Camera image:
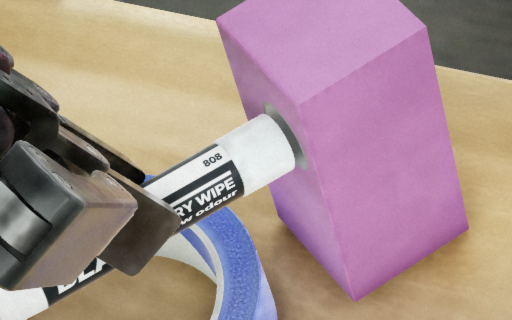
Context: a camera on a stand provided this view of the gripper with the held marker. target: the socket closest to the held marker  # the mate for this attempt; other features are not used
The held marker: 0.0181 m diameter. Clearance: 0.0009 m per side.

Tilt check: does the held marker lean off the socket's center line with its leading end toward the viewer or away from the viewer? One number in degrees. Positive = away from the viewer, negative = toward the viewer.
4

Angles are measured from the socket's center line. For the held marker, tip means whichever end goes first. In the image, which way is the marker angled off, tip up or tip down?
Tip down

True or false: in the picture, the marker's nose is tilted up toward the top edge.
False

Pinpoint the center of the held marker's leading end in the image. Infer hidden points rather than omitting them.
(277, 141)

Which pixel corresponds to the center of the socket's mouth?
(285, 135)

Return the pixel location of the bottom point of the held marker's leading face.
(293, 168)

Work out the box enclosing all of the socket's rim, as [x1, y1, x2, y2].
[265, 105, 305, 165]

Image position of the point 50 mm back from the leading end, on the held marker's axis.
(128, 226)

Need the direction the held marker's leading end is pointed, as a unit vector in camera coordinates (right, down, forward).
[0.83, -0.48, 0.28]

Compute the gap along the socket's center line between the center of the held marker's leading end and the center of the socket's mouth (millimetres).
2.6 mm

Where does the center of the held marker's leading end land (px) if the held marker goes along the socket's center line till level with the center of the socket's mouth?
(285, 136)
